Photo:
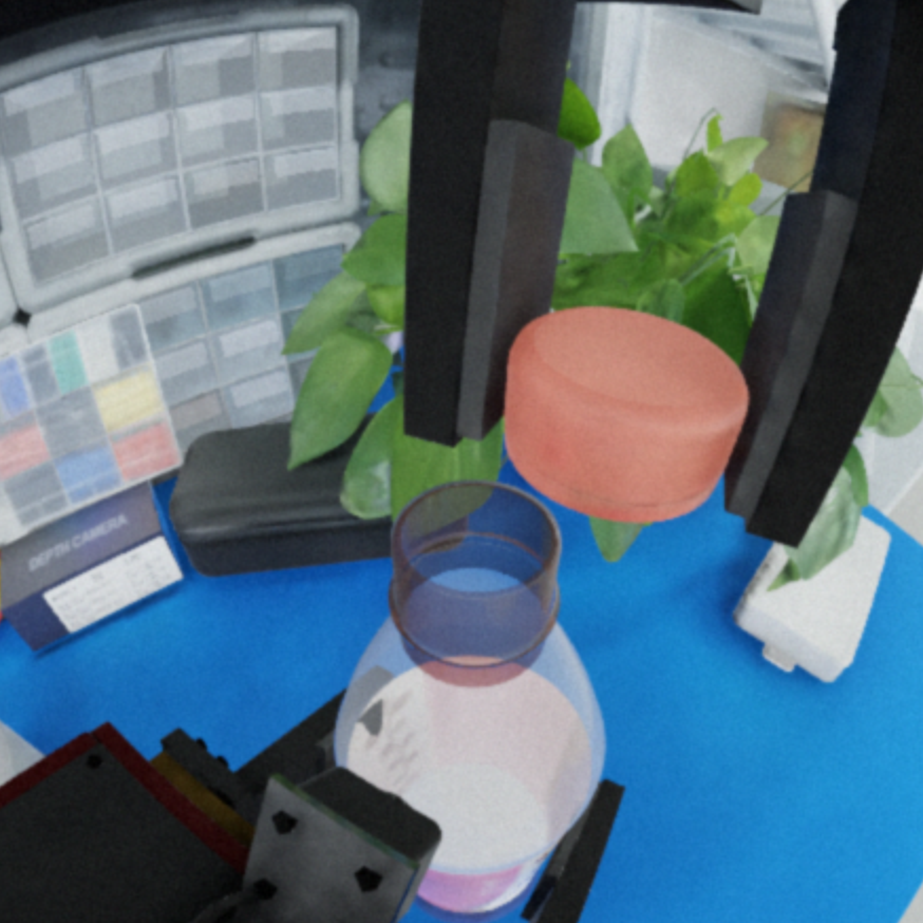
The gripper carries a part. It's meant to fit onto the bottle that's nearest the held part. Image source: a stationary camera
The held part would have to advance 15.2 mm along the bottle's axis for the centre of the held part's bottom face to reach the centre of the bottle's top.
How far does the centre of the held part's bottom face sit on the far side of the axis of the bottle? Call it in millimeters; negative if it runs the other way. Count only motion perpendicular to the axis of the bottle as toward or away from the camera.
4.9
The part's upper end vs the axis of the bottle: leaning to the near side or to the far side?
near side
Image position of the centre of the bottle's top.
(476, 533)
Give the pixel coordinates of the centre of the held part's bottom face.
(613, 447)
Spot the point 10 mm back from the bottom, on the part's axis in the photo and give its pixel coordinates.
(627, 384)
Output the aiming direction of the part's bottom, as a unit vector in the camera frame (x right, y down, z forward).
[-0.06, 0.68, 0.73]
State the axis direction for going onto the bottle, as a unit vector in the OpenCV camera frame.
[-0.06, 0.70, 0.71]
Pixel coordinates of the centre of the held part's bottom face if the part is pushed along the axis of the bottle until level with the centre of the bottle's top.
(594, 527)
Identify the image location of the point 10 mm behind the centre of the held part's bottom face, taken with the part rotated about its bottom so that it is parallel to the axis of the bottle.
(627, 383)
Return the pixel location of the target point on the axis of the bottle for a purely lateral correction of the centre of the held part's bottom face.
(480, 450)
